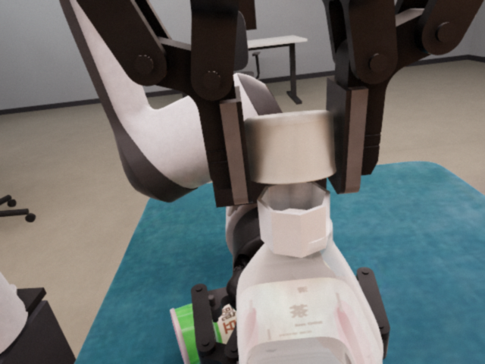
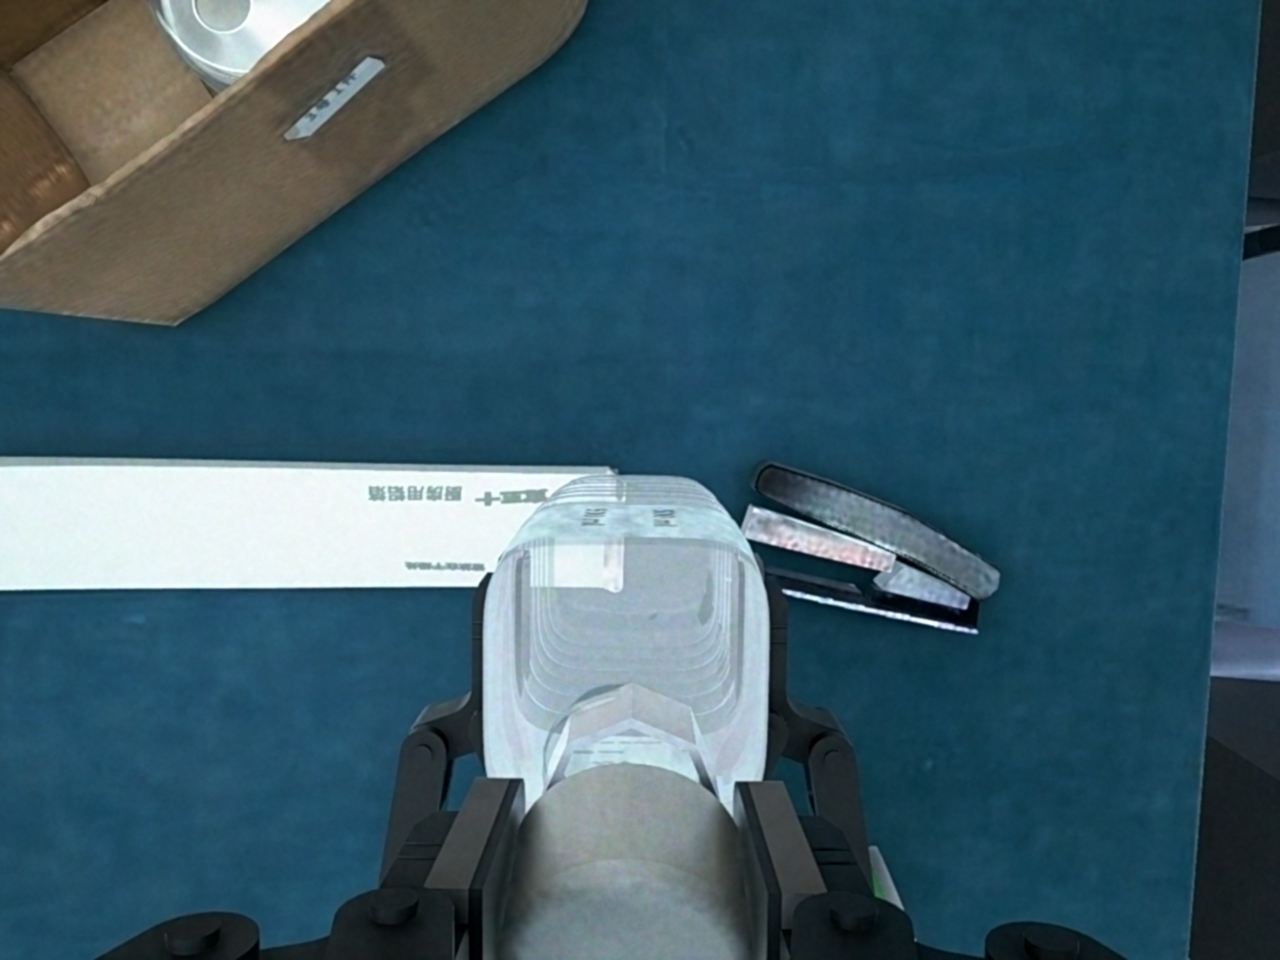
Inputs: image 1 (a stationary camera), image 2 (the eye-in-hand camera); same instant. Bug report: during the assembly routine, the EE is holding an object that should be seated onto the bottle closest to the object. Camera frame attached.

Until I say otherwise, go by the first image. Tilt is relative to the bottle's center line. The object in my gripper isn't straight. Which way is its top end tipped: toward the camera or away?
Away from the camera.
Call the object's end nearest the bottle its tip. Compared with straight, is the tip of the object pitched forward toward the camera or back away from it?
The tip is pitched forward toward the camera.
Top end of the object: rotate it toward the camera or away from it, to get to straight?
Toward
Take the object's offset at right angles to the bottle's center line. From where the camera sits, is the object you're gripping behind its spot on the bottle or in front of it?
Behind
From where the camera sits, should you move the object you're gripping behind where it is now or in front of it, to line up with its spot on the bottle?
In front
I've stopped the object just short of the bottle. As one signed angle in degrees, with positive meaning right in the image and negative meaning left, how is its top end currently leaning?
-2°
